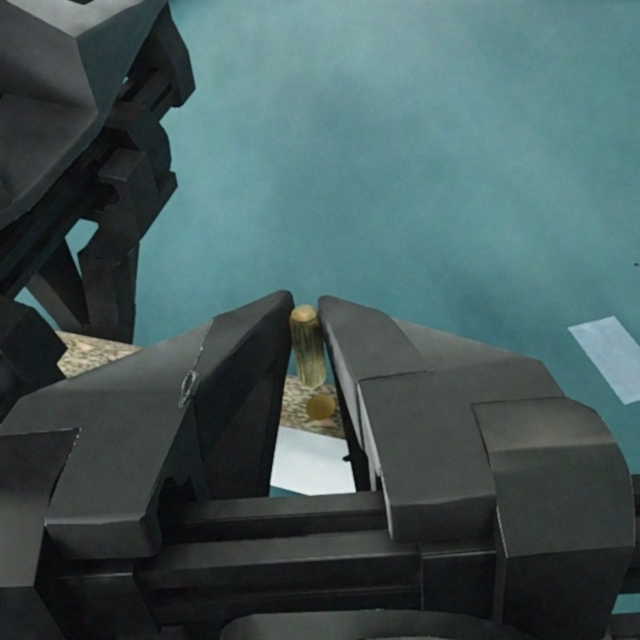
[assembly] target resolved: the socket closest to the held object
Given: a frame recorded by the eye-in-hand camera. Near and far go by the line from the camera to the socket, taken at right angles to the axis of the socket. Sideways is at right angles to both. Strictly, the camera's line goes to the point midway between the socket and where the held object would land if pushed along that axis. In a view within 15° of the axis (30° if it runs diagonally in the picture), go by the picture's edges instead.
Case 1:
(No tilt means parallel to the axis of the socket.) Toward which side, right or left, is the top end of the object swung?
right

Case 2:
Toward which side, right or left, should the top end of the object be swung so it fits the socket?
left

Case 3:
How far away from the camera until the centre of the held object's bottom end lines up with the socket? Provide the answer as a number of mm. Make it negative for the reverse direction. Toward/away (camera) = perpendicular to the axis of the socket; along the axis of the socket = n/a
-6.4

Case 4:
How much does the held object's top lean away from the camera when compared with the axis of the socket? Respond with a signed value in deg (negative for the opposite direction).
+5.6

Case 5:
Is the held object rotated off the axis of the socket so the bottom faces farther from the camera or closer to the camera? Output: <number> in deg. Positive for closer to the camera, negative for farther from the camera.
+5.6
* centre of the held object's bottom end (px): (312, 379)
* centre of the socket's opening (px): (320, 407)
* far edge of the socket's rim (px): (315, 395)
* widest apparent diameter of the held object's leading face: 27 px
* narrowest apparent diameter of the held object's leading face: 20 px
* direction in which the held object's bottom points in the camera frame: [0.08, 0.72, 0.68]
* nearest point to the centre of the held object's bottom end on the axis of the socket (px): (317, 399)
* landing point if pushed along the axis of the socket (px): (316, 387)
